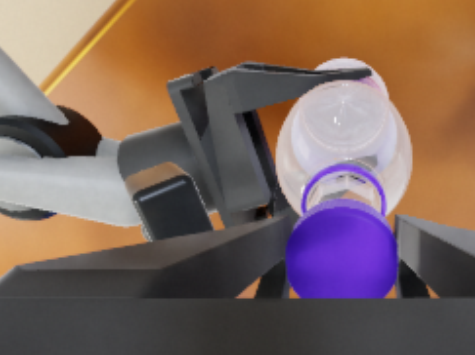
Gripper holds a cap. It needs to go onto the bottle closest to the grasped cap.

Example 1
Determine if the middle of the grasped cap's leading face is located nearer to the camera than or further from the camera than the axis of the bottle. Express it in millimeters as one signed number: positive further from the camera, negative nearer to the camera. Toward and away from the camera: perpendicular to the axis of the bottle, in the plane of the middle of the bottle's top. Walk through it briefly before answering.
Leading end at (342, 249), bottle at (344, 220)
Gap along the axis ≈ 19.8 mm
Pushed straight on, it lands at (342, 218)
Its miss has a component of 1.5 px nearer to the camera
Scale that way ≈ 2.82 px/mm
Offset = 1.5 / 2.82 = 0.5 mm
So: -0.5
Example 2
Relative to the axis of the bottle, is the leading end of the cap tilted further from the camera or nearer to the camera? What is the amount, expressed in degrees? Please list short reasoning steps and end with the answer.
Leading end at (342, 249)
10 mm back along its center line: (341, 263)
If it were straight, that would be at (342, 268)
The difference has a component of 4.2 px nearer to the camera
At about 3.32 px/mm, that's 4.2 / 3.32 = 1.3 mm
Its back end leans asin(1.3 / 10) = 7° that way, so its leading end points further from the camera
So: Further, 7°
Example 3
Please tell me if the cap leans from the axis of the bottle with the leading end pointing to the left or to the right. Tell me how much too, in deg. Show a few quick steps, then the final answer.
Leading end at (342, 249)
10 mm back along its center line: (341, 263)
If it were straight, that would be at (342, 268)
The difference has a component of 0.4 px to the left
At about 3.88 px/mm, that's 0.4 / 3.88 = 0.1 mm
Its back end leans asin(0.1 / 10) = 1° that way, so its leading end points to the right
So: Right, 1°
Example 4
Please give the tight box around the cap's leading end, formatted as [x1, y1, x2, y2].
[289, 198, 395, 296]
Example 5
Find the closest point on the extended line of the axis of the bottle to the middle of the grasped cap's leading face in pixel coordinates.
(343, 250)
